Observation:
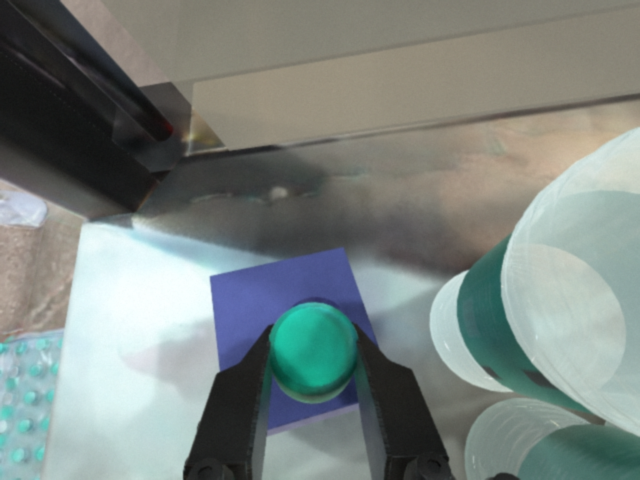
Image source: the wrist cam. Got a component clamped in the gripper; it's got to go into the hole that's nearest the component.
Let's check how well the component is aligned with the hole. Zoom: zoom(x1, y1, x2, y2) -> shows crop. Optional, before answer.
zoom(160, 220, 420, 480)
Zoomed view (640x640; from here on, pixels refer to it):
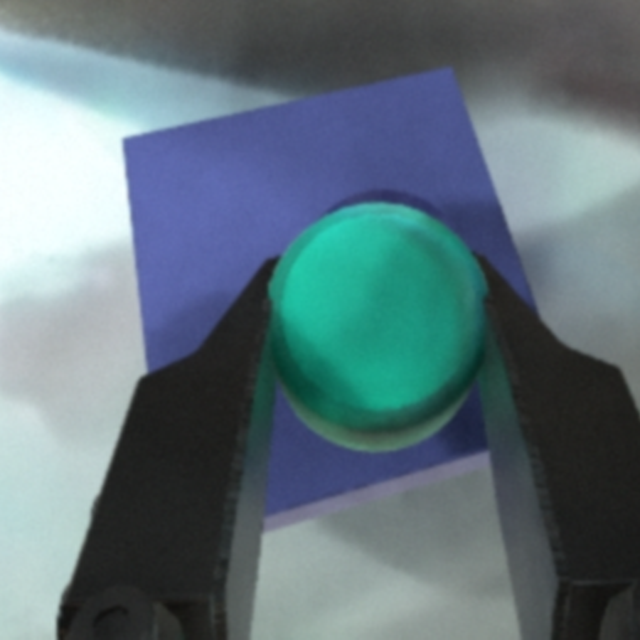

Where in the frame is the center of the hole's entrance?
[383, 270]

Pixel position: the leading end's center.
[376, 339]

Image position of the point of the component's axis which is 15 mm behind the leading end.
[378, 311]

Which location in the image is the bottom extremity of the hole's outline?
[383, 360]

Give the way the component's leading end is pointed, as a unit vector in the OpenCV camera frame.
[-0.04, 0.54, 0.84]

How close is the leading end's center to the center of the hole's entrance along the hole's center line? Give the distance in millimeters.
23 mm

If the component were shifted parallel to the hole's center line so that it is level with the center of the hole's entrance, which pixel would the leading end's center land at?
[374, 371]

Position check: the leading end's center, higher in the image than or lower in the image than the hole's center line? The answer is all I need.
lower

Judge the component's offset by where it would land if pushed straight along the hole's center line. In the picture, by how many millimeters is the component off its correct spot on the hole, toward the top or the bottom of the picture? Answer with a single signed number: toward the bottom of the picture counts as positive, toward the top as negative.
+18 mm

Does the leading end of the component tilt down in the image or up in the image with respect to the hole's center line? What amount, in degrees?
0 degrees
